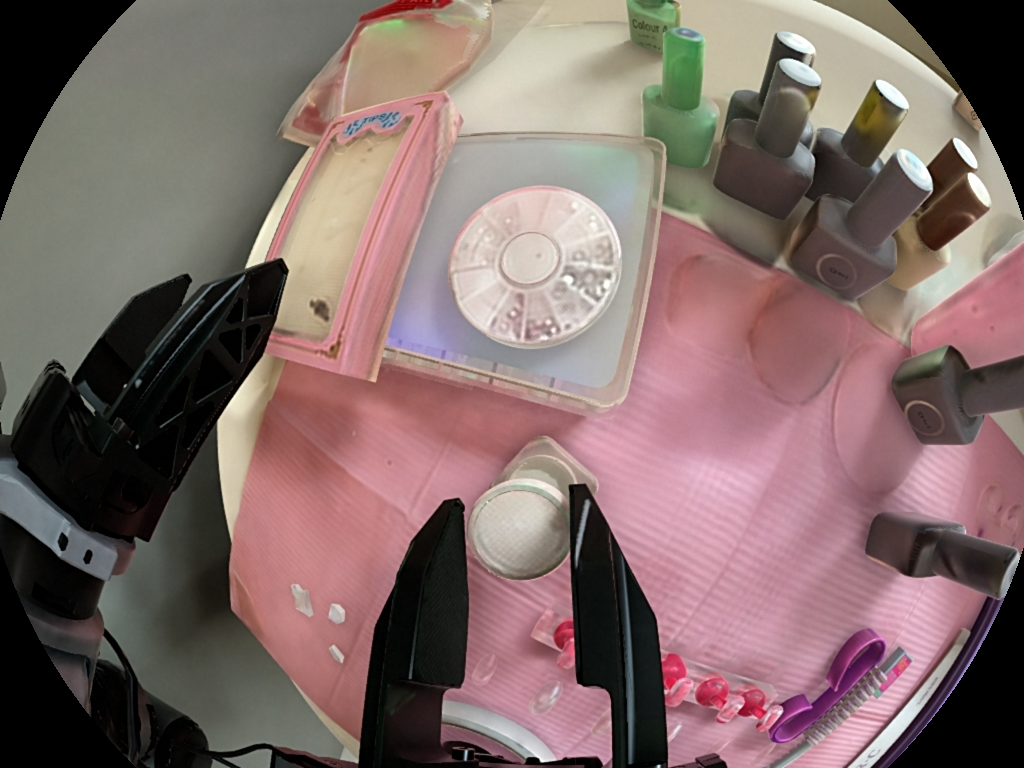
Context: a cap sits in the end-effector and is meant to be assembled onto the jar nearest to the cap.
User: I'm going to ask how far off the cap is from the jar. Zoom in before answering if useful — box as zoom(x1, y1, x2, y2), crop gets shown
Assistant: zoom(430, 400, 610, 580)
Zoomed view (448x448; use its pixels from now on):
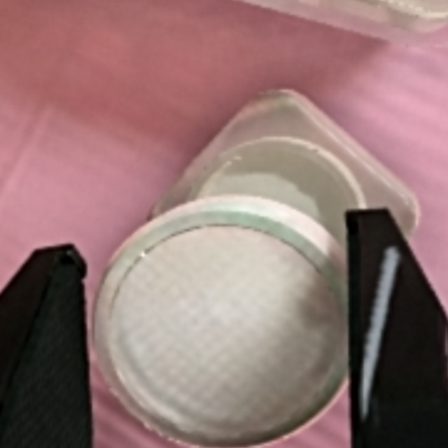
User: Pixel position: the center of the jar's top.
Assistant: [268, 229]
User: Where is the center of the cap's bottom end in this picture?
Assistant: [231, 318]
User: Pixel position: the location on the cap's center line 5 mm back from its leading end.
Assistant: [224, 330]
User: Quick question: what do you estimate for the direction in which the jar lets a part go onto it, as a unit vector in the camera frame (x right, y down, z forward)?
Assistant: [0.28, 0.13, 0.95]
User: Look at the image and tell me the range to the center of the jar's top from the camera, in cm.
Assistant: 12.7 cm
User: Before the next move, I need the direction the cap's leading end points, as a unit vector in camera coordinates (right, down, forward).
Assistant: [0.19, 0.09, 0.98]
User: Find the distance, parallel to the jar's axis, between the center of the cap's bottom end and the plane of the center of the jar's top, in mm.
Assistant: Unclear from nearly end-on: probably 16 to 29 mm. A side view would help.
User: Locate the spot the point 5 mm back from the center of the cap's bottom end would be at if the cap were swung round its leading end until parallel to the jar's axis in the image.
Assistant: [220, 329]
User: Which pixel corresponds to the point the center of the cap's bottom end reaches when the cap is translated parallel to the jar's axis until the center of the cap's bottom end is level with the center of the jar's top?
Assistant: [266, 285]
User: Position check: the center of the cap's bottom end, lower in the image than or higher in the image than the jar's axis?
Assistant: Lower
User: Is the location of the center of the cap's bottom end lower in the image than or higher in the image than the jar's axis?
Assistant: Lower
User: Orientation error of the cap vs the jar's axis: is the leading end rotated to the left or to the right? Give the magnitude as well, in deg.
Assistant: 5.2 degrees left
